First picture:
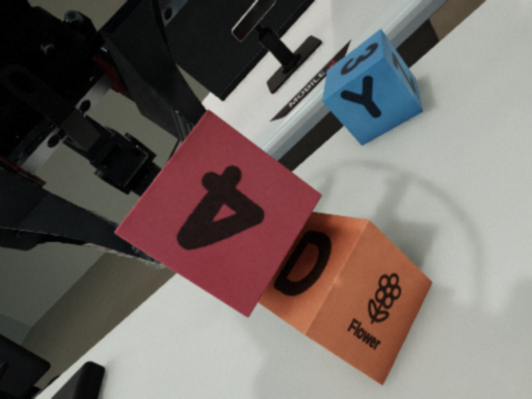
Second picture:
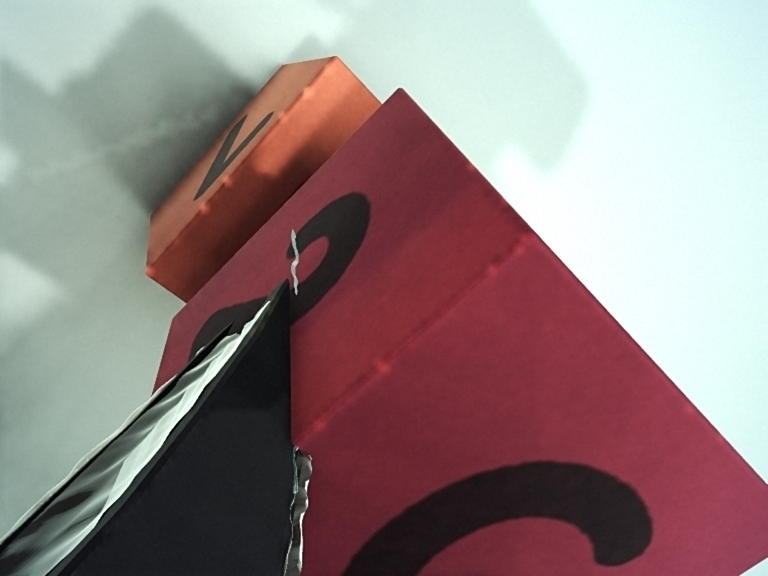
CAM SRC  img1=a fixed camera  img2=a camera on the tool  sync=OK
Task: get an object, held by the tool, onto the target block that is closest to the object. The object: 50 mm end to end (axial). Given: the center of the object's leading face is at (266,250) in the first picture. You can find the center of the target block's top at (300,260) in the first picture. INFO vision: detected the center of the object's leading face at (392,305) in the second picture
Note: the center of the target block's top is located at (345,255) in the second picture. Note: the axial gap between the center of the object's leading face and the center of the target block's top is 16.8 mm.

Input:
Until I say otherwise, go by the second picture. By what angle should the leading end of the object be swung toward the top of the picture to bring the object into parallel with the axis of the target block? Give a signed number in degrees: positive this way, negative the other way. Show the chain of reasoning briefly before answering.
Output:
Leading end at (392,305)
50 mm back along its center line: (481,571)
If it were straight, that would be at (576,481)
The difference has a component of 81.2 px toward the bottom of the picture
At about 8.86 px/mm, that's 81.2 / 8.86 = 9.2 mm
Its tail end leans asin(9.2 / 50) = 11° that way, so its leading end points toward the top of the picture
Answer: -11
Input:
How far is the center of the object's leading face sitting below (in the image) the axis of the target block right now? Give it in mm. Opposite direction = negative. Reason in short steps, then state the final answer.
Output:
Leading end at (392,305), target block at (345,255)
Gap along the axis ≈ 16.8 mm
Pushed straight on, it lands at (362,276)
Its miss has a component of 22.7 px toward the bottom of the picture
Scale that way ≈ 5.1 px/mm
Offset = 22.7 / 5.1 = 4.5 mm
Answer: 4.5
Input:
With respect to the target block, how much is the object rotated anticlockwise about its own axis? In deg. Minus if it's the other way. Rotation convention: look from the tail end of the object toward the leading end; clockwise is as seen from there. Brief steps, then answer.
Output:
Across its leading end, its midline runs from (290,398) to (507,201)
Matched to the target block, that would run from (289,397) to (508,202)
So it's rolled about 1° anticlockwise
Answer: 1
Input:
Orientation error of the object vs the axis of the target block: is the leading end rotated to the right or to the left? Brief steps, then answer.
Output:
Leading end at (392,305)
50 mm back along its center line: (481,571)
If it were straight, that would be at (576,481)
The difference has a component of 80.8 px to the left
At about 9.64 px/mm, that's 80.8 / 9.64 = 8.4 mm
Its tail end leans asin(8.4 / 50) = 10° that way, so its leading end points to the right
Answer: Right
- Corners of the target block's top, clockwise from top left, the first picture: (298,208), (370,218), (304,335), (245,294)
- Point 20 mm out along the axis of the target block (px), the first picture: (269,235)
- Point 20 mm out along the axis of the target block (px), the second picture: (379,287)
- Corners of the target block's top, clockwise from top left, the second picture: (336,52), (512,240), (351,422), (142,274)
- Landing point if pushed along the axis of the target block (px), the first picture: (293,270)
